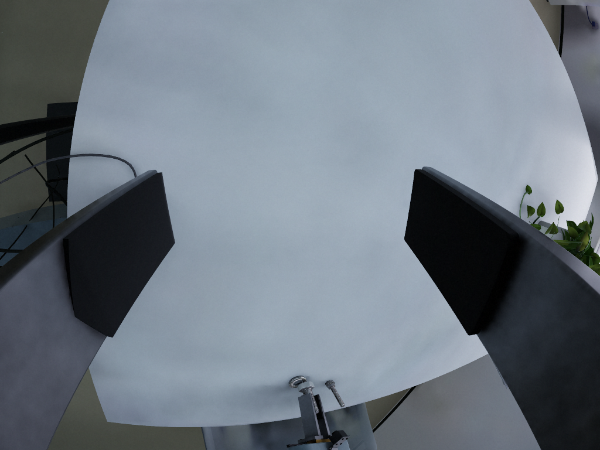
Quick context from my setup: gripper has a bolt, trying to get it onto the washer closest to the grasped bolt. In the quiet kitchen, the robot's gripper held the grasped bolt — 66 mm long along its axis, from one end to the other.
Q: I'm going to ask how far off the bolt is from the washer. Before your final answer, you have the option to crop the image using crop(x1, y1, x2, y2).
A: crop(270, 330, 370, 430)
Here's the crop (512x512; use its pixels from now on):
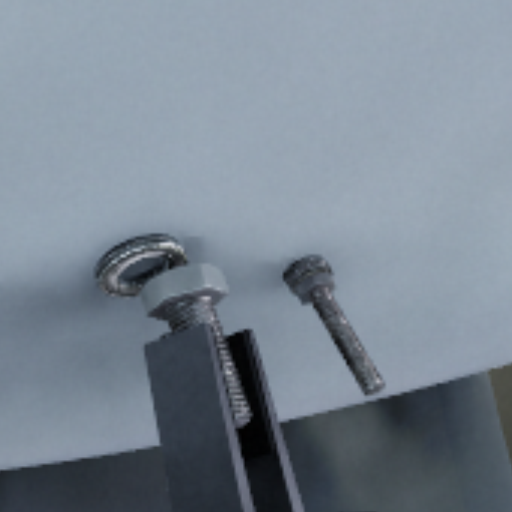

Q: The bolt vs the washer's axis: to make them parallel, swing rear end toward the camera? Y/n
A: yes

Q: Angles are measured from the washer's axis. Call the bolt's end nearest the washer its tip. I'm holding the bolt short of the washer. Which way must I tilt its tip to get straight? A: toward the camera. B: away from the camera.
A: B

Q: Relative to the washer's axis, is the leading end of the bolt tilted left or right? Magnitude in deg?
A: right, 7.2°

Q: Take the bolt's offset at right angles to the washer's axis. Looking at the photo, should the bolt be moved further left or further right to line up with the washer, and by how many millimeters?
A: Further left, 11.5 mm

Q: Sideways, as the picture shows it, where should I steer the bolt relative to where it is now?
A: Further left

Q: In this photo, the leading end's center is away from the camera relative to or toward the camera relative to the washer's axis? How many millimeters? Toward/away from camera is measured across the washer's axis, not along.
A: Can't tell exactly from this view: somewhere between 2.0 mm away and 13.0 mm away. A closer look or another angle would help.

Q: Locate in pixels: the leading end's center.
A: (179, 279)

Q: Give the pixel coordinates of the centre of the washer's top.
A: (143, 272)

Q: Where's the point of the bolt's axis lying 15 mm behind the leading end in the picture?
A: (190, 311)

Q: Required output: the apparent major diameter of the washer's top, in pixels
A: 93 px

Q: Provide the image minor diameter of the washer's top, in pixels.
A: 45 px

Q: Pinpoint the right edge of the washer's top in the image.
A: (186, 253)

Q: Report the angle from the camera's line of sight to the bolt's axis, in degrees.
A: 69.4°

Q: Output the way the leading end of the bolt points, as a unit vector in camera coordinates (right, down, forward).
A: [-0.27, -0.56, 0.79]

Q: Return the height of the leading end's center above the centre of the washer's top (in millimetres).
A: 3.8 mm

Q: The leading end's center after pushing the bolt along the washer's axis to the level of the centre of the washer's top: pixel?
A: (176, 272)

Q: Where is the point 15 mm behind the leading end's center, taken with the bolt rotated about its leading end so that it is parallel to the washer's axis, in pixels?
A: (194, 308)
